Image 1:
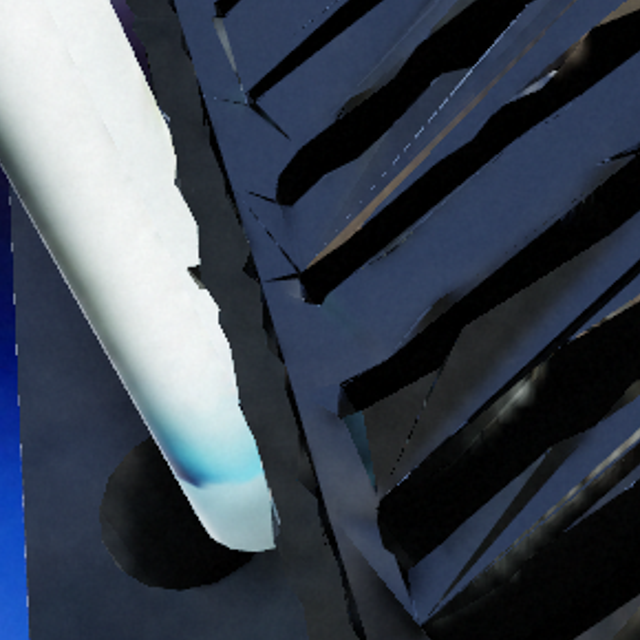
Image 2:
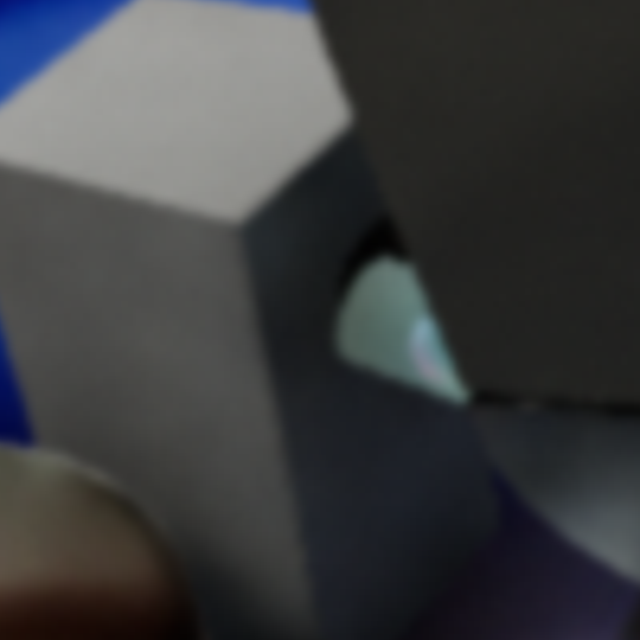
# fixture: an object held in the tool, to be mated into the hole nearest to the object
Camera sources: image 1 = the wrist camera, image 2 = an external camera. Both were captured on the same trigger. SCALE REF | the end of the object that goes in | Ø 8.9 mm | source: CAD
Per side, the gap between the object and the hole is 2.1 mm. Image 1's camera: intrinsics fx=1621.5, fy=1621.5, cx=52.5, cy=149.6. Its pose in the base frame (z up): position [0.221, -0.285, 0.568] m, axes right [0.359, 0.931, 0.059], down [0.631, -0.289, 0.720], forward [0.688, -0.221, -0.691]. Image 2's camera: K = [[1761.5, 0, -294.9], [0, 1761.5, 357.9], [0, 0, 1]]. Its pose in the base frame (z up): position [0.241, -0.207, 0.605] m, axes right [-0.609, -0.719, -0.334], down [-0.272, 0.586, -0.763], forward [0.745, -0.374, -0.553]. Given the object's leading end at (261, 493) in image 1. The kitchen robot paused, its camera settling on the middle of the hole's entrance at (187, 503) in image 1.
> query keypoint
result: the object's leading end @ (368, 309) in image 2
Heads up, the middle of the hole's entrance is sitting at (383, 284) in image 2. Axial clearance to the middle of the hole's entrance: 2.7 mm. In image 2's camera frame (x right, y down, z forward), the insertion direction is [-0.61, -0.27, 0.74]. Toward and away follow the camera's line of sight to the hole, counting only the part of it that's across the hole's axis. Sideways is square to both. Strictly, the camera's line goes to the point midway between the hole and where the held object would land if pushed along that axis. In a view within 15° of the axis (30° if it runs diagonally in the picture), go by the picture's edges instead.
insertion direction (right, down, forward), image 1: [0.36, 0.63, 0.69]
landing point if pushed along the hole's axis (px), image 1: (271, 512)
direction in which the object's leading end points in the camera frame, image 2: [-0.63, -0.33, 0.70]
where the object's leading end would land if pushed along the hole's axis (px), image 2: (339, 301)
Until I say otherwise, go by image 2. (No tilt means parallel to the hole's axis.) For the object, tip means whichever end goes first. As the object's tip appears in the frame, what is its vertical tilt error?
Tip tilted up
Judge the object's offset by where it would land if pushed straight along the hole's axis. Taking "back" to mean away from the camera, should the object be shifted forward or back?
back
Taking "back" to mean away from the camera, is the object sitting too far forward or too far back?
too far forward
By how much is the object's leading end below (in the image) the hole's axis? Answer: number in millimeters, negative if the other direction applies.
2
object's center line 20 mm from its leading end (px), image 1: (166, 308)
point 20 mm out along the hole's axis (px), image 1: (90, 347)
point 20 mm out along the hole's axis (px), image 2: (616, 347)
